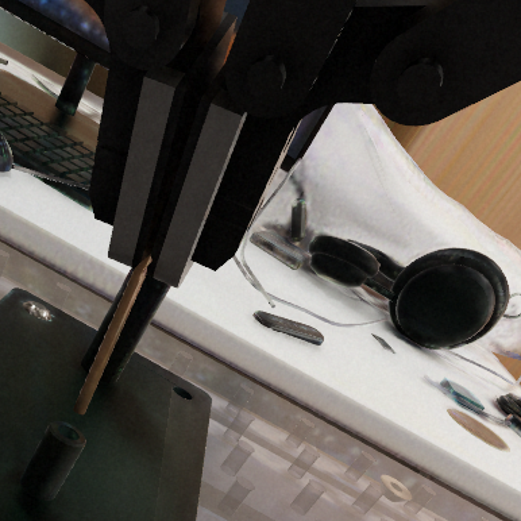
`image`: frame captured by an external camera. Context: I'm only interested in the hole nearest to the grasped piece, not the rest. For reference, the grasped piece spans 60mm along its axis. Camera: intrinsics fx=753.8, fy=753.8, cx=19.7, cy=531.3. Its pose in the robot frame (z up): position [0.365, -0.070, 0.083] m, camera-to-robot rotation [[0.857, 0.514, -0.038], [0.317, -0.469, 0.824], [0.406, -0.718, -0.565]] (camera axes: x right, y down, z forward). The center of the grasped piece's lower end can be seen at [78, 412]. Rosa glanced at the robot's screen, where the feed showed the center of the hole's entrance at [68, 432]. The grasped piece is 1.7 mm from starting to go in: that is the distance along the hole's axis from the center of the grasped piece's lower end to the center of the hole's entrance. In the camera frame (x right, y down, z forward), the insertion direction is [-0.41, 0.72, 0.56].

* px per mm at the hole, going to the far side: 2.3
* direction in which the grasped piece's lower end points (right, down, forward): [-0.38, 0.86, 0.35]
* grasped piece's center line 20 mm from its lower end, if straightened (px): [127, 323]
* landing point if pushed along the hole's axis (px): [74, 419]
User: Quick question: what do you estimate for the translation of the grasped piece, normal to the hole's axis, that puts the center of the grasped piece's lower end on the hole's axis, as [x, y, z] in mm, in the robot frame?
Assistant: [0.6, -6.3, 0.0]
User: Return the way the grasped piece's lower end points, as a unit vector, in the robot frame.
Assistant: [0.10, -0.23, -0.97]
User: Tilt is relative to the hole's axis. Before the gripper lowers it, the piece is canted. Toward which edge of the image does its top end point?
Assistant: Left
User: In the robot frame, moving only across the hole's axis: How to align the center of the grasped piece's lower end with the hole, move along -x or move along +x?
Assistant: +x
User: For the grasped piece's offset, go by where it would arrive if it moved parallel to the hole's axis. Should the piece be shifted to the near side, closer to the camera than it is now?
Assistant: Yes
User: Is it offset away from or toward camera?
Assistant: Away
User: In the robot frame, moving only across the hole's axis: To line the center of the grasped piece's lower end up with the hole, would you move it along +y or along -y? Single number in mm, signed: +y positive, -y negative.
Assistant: -6
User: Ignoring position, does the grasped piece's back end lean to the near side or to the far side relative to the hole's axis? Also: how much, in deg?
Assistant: 14° to the far side
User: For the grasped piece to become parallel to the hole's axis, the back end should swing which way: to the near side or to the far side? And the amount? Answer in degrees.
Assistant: 14° to the near side
